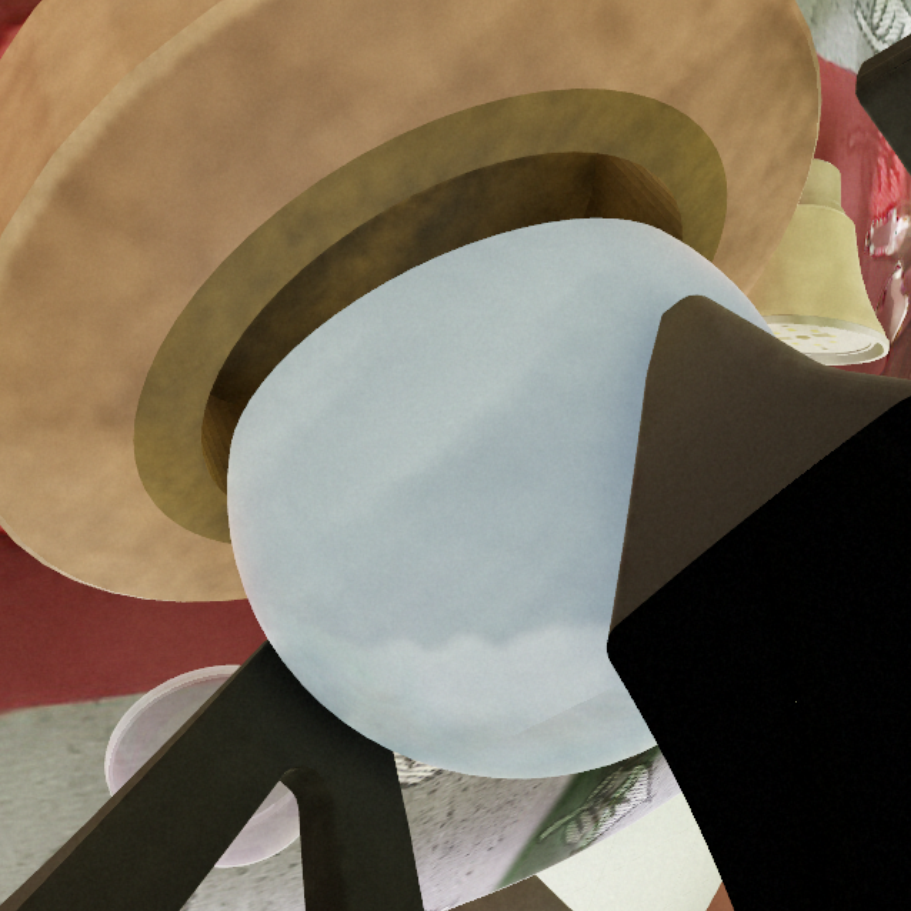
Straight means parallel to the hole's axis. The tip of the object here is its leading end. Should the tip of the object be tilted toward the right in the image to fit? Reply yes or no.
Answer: no
